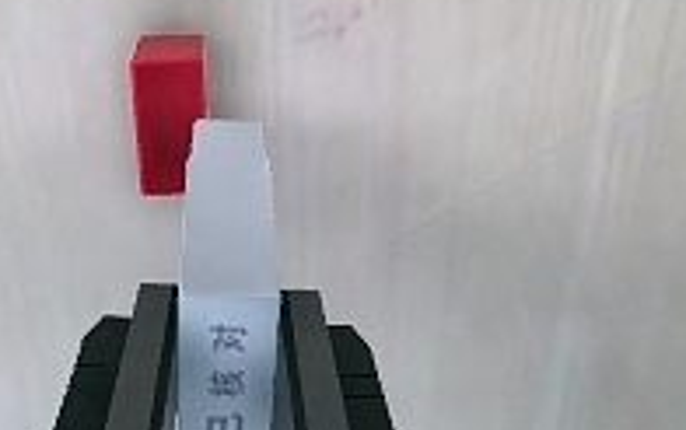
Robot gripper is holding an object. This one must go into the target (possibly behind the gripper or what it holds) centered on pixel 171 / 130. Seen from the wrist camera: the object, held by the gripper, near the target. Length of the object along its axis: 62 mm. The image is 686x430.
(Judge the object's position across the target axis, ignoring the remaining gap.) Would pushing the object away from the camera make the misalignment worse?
Yes

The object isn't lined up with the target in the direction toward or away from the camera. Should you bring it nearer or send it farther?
Nearer

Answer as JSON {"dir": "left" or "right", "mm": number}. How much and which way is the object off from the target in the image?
{"dir": "right", "mm": 14}

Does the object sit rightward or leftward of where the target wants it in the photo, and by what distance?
Rightward, 14 mm

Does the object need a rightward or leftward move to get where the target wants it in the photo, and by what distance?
Leftward, 14 mm

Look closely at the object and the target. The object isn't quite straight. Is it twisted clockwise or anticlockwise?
clockwise
